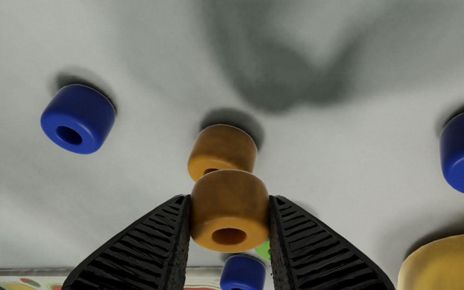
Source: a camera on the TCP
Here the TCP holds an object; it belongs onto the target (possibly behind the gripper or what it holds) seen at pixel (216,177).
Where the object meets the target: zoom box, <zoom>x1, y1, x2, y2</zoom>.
<zoom>140, 60, 360, 280</zoom>
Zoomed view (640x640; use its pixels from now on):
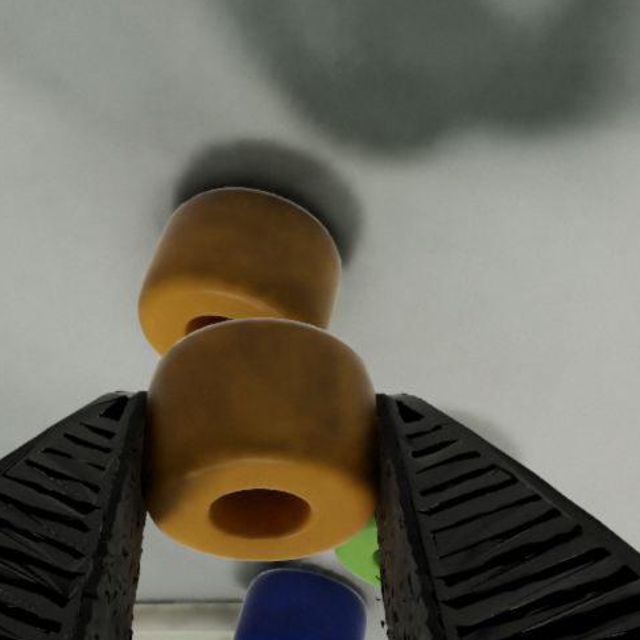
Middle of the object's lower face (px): x=261, y=375
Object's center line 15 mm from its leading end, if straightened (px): x=230, y=479
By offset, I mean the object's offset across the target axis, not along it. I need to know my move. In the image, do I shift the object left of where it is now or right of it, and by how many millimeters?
Left of it, 6.1 mm
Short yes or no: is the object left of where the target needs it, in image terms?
No
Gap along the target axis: 15.4 mm
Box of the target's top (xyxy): [136, 284, 312, 395]
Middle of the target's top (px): x=223, y=342
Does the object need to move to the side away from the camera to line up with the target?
Yes
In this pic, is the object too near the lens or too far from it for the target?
Too near
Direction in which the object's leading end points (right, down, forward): [0.01, -0.77, 0.64]
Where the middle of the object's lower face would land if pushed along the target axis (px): x=290, y=281
